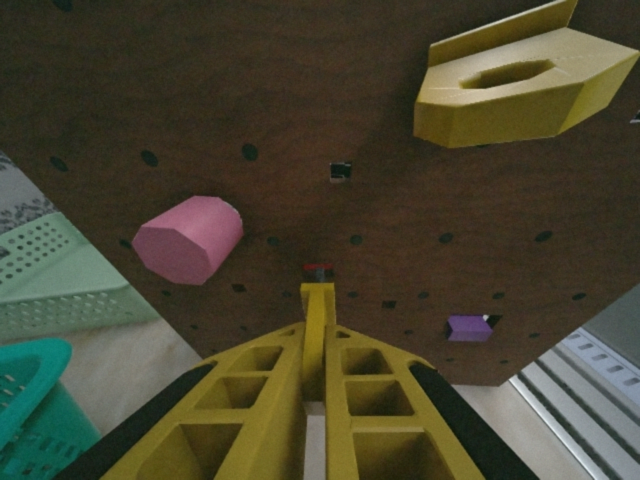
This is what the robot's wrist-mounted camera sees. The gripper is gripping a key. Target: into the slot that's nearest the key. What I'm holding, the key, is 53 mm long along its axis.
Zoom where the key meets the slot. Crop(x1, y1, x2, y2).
crop(230, 200, 420, 390)
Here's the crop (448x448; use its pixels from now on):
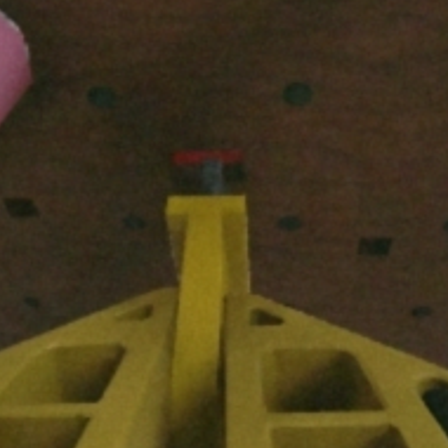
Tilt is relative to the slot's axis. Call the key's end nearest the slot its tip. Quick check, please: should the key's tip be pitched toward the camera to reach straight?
Yes
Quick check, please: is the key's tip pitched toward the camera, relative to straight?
No
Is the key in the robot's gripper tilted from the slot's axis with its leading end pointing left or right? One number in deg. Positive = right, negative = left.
-1
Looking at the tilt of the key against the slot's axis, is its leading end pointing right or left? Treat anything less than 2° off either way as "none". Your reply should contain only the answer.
none
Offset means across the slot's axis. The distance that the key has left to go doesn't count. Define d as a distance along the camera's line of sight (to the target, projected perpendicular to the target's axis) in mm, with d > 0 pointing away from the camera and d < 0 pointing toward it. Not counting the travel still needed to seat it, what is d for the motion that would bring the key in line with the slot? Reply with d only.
-1.2
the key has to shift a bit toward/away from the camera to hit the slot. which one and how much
toward, 1.2 mm
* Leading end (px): (213, 184)
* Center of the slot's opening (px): (204, 166)
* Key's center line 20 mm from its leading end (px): (209, 261)
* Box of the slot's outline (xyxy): [163, 152, 244, 180]
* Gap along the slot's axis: 4.0 mm
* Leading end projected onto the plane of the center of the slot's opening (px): (214, 171)
